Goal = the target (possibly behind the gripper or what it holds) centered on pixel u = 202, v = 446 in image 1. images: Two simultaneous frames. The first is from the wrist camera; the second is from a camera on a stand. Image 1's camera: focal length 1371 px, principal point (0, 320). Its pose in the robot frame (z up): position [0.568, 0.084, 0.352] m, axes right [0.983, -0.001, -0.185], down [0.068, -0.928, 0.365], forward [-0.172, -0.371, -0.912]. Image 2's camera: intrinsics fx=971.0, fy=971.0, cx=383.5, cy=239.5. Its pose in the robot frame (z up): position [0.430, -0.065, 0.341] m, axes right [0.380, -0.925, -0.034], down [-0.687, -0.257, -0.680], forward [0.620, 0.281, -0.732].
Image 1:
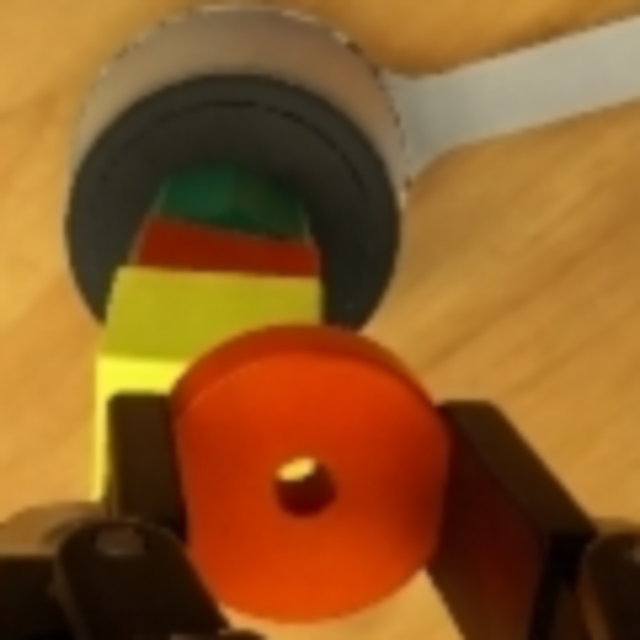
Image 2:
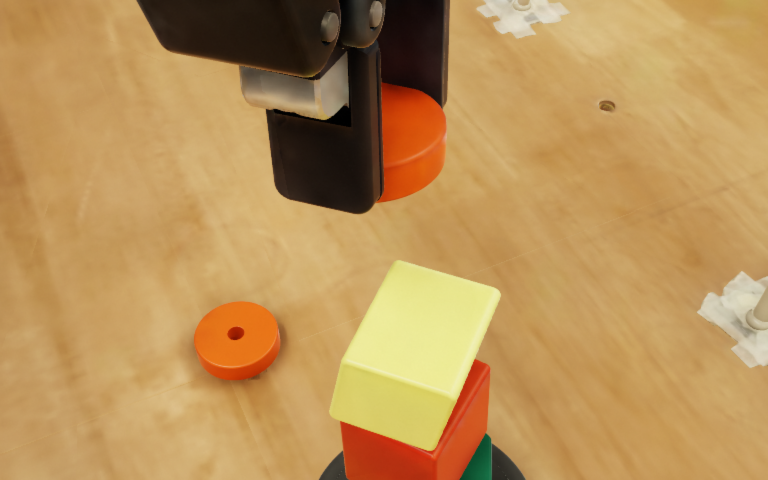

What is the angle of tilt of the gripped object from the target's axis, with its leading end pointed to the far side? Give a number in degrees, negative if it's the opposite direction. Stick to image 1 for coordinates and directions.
1.4

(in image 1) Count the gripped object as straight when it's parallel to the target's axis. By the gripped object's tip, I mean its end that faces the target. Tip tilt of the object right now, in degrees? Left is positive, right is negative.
+8.3°

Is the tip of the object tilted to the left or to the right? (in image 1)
The tip is tilted to the left.

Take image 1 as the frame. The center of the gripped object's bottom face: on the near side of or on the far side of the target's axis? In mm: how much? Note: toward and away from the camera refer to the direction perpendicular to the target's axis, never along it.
18.0 mm to the near side
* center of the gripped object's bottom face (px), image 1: (291, 455)
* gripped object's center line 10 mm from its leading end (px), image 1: (304, 493)
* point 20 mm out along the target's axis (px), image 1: (195, 510)
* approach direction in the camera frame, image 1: [0.18, -0.37, 0.91]
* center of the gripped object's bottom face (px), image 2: (363, 158)
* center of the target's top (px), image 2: (422, 322)
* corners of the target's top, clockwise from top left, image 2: (394, 256), (500, 286), (454, 396), (339, 359)
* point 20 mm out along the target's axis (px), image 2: (422, 266)
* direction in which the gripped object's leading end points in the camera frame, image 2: [0.00, 0.78, 0.63]
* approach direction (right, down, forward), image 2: [0.03, 0.68, 0.73]
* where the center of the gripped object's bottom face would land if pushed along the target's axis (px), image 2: (371, 266)
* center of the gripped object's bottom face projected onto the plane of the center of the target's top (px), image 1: (288, 343)

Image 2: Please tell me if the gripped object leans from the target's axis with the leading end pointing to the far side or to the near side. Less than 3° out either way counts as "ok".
near side

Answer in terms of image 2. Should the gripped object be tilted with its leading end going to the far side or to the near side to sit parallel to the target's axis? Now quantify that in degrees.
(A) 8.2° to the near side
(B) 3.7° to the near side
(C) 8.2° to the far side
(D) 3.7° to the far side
C
